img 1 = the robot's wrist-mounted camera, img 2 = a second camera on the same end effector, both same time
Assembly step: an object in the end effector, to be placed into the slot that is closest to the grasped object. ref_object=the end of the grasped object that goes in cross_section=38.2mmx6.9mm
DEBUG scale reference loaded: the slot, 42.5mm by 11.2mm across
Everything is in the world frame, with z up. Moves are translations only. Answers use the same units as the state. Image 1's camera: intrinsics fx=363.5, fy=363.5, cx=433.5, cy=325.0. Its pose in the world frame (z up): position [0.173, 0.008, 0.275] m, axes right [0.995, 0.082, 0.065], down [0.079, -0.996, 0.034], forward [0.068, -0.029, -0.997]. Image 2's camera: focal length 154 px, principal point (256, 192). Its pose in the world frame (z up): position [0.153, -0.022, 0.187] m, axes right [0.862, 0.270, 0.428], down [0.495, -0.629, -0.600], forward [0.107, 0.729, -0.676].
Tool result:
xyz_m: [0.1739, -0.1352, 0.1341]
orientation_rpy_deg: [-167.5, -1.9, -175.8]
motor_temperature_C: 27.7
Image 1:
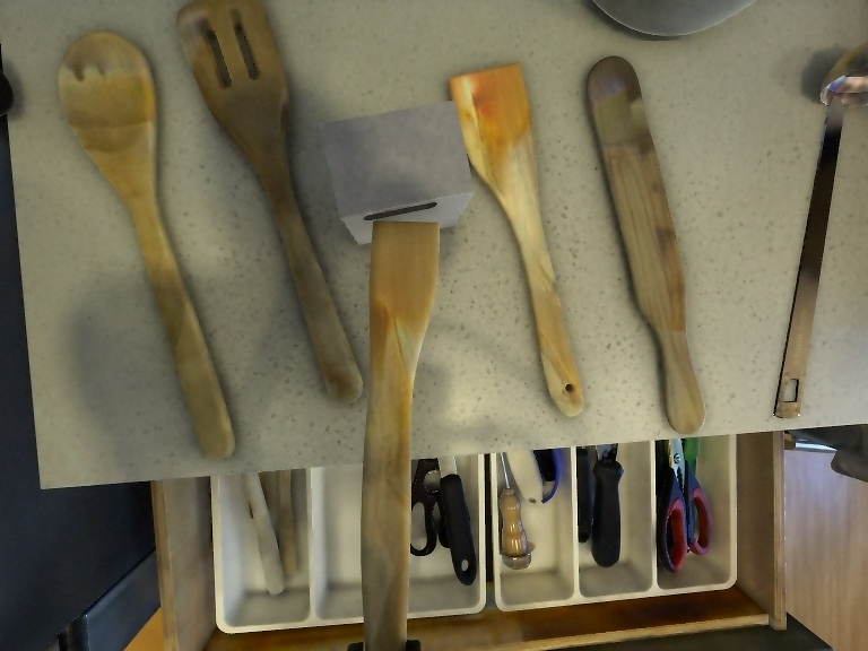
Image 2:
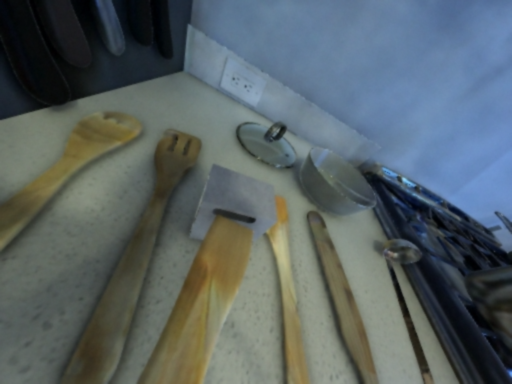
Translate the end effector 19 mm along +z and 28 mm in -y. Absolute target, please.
[0.1739, -0.1632, 0.1531]
